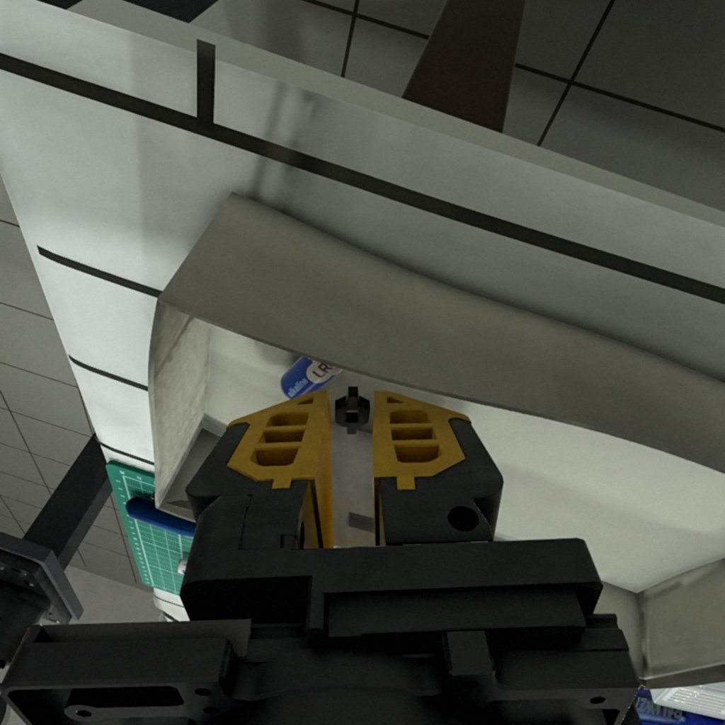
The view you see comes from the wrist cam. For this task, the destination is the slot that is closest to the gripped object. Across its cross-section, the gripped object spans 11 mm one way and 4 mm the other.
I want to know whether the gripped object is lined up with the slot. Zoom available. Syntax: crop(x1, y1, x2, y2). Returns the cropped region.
crop(170, 330, 450, 610)
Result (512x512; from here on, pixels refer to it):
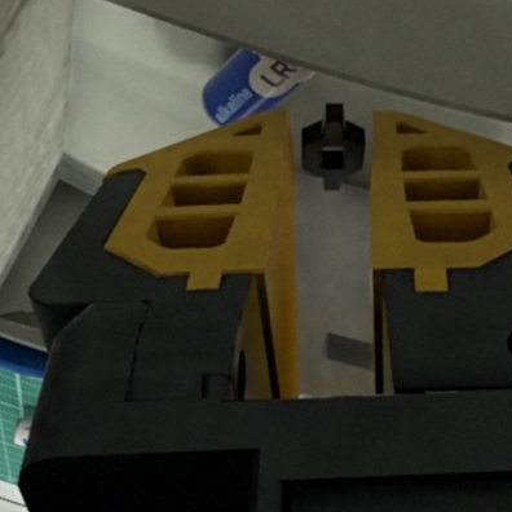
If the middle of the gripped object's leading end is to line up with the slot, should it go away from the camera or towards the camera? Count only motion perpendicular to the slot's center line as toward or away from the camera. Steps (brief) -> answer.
Leading end at (331, 182), slot at (354, 352)
Gap along the axis ≈ 29.5 mm
Pushed straight in, it lands at (326, 262)
Its miss has a component of 87.7 px away from the camera
Scale that way ≈ 4.55 px/mm
Offset = 87.7 / 4.55 = 19.3 mm
Answer: towards
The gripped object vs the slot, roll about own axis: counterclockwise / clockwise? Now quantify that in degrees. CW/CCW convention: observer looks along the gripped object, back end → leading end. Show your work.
Across its leading end, its midline runs from (322, 182) to (340, 182)
Matched to the slot, that would run from (322, 180) to (339, 184)
So it's rolled about 16° counterclockwise
Answer: counterclockwise, 16°
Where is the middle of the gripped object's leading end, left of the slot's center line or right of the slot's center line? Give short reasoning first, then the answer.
Leading end at (331, 182), slot at (354, 352)
Gap along the axis ≈ 29.5 mm
Pushed straight in, it lands at (326, 262)
Its miss has a component of 34.5 px left
Scale that way ≈ 4.98 px/mm
Offset = 34.5 / 4.98 = 6.9 mm
Answer: left
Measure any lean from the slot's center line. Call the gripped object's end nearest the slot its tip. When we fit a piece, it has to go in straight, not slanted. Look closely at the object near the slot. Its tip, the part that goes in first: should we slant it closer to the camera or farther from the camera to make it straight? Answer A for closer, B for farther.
A
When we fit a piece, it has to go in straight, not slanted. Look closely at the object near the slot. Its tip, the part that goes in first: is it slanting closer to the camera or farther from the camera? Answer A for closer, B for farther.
B
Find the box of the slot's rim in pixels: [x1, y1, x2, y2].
[319, 331, 388, 373]
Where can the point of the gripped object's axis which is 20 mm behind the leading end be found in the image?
(334, 124)
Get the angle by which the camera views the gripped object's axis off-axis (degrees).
29°
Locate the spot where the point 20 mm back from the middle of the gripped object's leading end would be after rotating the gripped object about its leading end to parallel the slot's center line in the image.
(335, 116)
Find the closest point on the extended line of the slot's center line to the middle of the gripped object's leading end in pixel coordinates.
(362, 278)
